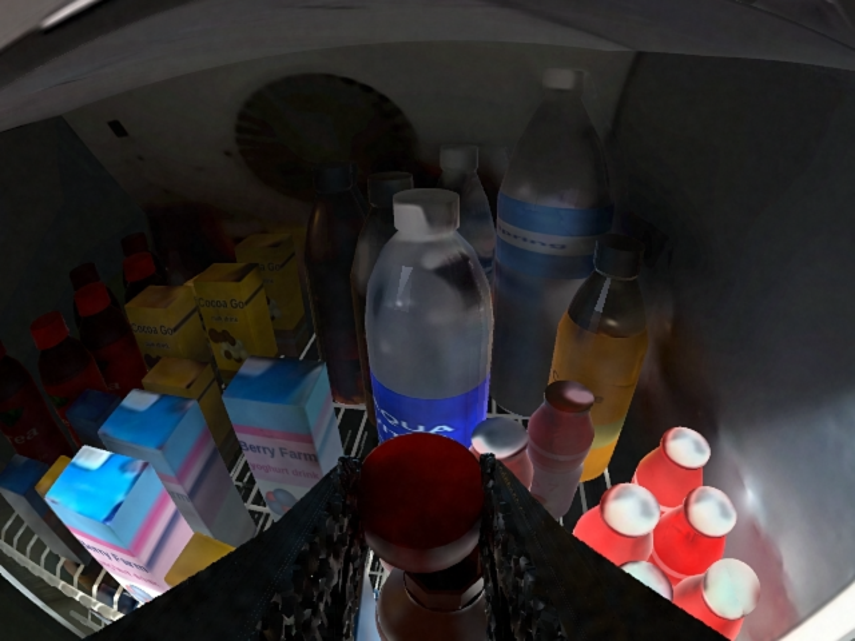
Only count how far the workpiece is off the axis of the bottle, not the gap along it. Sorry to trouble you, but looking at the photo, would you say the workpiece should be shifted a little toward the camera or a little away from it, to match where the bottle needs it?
away
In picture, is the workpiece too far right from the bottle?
No
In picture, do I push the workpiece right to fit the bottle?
Yes
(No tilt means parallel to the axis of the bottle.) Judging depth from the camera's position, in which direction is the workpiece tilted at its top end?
Toward the camera's position
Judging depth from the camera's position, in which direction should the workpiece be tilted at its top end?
Away from the camera's position
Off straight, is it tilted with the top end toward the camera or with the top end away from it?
Top toward
